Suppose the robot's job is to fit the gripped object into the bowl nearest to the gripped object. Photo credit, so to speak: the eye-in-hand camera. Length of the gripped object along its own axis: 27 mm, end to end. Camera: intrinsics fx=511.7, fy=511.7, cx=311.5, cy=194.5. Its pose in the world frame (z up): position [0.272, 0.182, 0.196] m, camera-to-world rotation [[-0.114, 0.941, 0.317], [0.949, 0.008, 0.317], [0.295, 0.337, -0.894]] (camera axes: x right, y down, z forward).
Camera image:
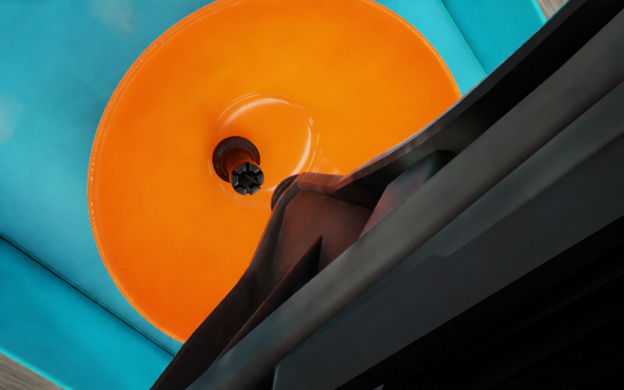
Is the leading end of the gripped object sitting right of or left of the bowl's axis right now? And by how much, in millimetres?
1.0 mm left
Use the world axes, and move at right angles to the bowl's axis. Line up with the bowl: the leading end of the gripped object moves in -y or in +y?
+y
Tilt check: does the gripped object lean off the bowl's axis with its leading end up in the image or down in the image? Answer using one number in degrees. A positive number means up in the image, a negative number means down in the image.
-4.0
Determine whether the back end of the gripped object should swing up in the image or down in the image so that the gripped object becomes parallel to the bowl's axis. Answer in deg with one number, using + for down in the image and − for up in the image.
4.0
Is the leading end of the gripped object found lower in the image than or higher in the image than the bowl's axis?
lower
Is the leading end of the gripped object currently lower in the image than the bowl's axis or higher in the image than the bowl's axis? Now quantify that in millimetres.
1.2 mm lower
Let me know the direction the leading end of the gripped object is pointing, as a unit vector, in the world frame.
[0.07, -0.02, -1.00]
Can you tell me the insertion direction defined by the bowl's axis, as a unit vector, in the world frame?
[0.00, 0.00, -1.00]
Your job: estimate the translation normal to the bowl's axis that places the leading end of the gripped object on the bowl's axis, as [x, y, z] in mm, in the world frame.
[-1.3, 0.8, 0.0]
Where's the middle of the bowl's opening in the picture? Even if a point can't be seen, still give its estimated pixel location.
[301, 196]
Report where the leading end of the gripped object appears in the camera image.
[298, 202]
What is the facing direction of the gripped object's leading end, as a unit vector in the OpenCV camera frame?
[-0.32, -0.27, 0.91]
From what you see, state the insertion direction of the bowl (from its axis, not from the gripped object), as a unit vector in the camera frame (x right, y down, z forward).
[-0.30, -0.34, 0.89]
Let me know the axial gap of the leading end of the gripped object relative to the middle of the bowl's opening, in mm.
1.0
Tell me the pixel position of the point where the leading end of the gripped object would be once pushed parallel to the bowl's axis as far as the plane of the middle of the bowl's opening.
[297, 200]
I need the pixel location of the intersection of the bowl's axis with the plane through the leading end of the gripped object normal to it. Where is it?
[302, 197]
